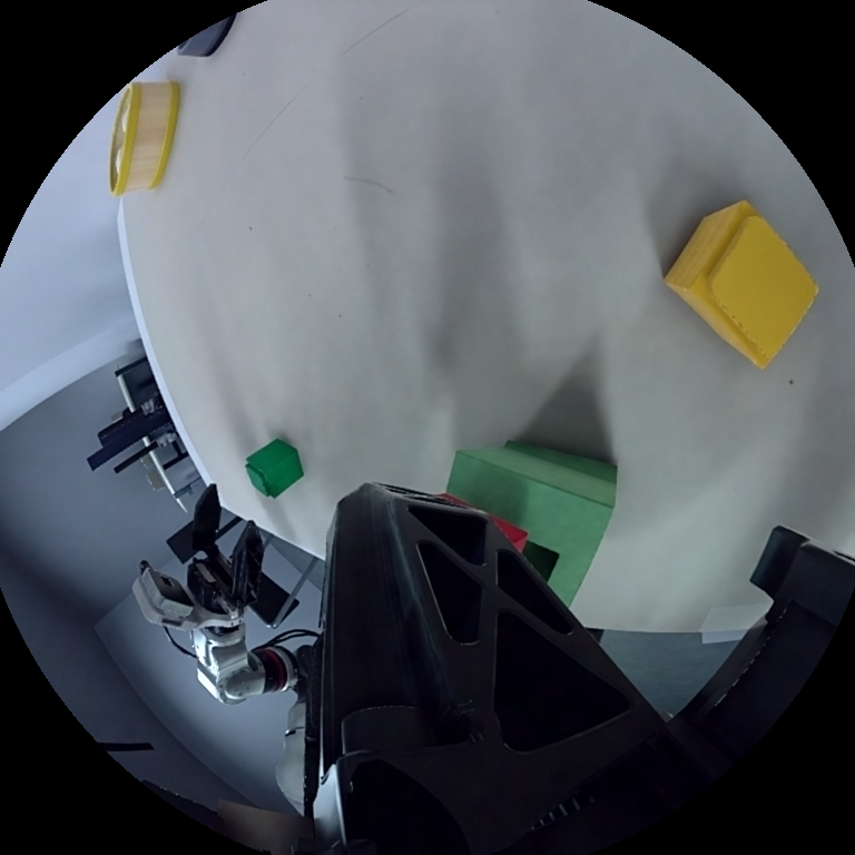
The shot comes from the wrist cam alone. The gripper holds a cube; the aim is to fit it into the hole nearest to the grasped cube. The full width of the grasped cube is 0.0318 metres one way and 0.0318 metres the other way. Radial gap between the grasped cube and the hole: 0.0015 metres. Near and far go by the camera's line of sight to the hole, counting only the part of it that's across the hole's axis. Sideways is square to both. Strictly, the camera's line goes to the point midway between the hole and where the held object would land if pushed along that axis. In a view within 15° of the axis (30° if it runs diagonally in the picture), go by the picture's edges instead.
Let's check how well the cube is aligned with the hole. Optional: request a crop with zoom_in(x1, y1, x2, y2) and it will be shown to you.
zoom_in(330, 390, 610, 670)
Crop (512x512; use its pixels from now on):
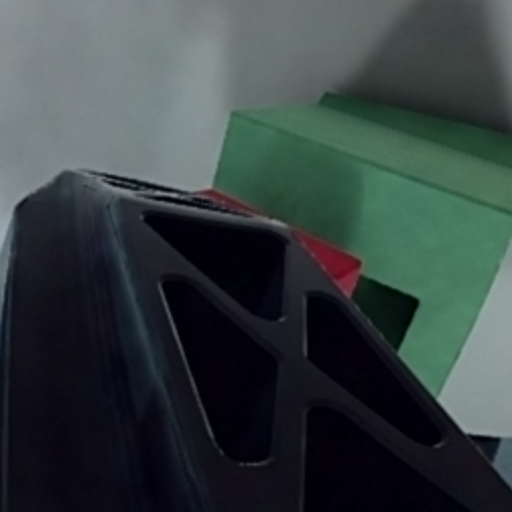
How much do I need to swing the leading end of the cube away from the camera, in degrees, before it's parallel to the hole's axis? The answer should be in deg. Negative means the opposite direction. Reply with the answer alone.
1
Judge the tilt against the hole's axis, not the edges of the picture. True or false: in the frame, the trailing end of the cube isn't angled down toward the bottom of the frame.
True
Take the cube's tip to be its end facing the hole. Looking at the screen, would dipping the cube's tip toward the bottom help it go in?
No
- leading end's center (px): (254, 302)
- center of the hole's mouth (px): (301, 341)
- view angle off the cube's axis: 36°
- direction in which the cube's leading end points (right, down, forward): [0.63, 0.07, 0.77]
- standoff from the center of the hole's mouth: 6.9 mm
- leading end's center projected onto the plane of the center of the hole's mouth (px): (271, 290)
